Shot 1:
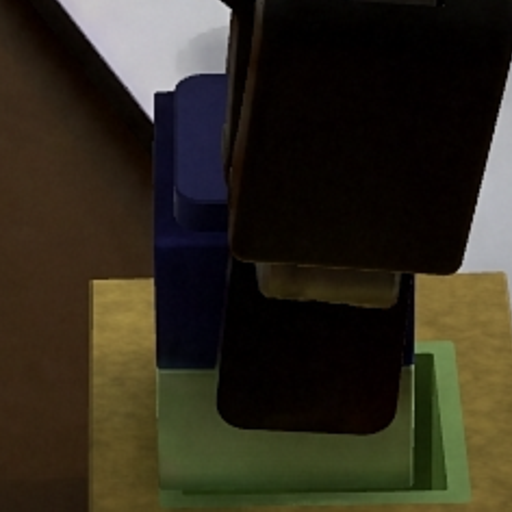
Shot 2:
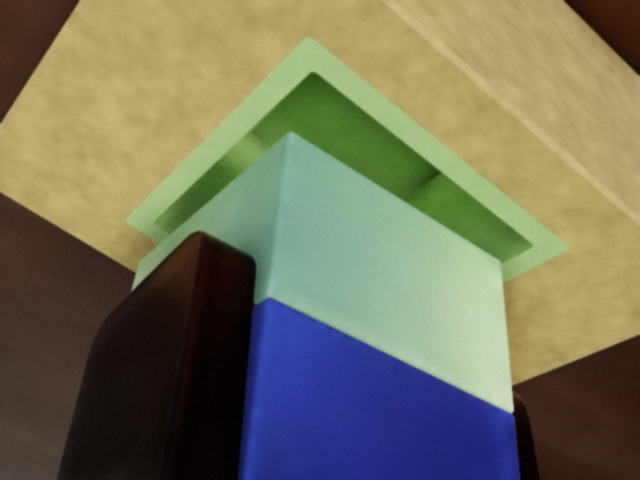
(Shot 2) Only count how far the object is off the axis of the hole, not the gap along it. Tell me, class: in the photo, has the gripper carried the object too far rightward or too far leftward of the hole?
It has carried it too far leftward.
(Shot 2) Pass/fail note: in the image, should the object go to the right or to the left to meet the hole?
To the right
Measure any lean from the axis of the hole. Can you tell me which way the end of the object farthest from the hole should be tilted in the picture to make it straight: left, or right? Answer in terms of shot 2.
Left
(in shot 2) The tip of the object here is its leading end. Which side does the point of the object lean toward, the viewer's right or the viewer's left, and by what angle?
The viewer's left, 7°
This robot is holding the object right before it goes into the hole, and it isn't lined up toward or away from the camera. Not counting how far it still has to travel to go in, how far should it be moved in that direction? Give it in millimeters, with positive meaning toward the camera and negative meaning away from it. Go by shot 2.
+3.0 mm
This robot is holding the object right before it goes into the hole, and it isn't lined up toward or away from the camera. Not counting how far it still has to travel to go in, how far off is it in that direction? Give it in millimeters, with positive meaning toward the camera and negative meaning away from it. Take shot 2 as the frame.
-3.0 mm
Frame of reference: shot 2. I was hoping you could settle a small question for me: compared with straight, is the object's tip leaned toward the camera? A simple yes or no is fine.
Yes
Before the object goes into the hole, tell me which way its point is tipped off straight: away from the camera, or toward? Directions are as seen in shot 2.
Toward
